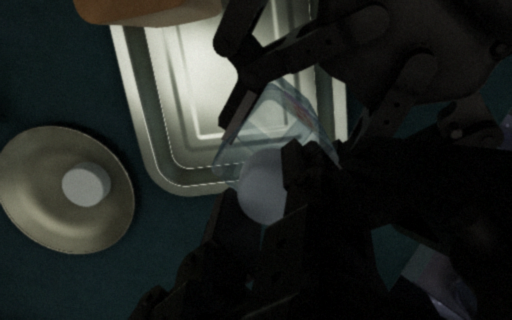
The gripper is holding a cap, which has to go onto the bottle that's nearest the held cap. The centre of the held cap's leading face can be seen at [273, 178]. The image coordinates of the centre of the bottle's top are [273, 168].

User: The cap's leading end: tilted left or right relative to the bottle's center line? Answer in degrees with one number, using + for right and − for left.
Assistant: 0

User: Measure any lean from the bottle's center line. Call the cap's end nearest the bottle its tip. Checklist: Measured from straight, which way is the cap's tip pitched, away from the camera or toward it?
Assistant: The tip is pitched 3° toward the camera.

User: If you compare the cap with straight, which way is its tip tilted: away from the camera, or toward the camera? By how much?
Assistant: Toward the camera, 3 degrees
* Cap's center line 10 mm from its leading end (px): [272, 189]
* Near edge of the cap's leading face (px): [273, 147]
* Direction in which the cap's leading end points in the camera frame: [0.05, -0.39, 0.92]
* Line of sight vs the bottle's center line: 21 deg
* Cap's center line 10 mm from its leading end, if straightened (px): [273, 188]
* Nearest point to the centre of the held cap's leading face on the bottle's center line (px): [273, 179]
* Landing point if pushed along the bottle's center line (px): [273, 168]
